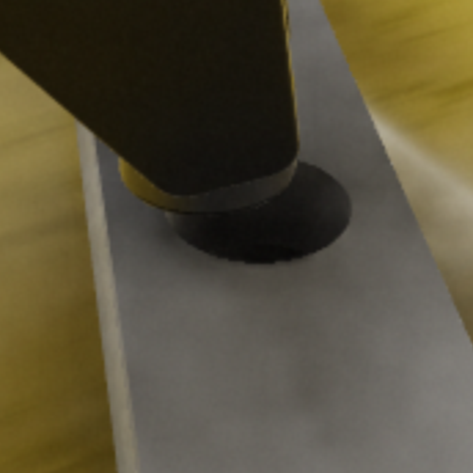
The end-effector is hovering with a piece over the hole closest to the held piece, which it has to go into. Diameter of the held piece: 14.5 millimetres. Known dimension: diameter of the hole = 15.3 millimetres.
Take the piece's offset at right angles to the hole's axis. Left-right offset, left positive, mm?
4.1 mm
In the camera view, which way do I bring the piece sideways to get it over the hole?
To the right
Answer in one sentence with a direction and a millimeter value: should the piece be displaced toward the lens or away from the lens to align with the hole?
It should be displaced 1.4 mm toward the lens.
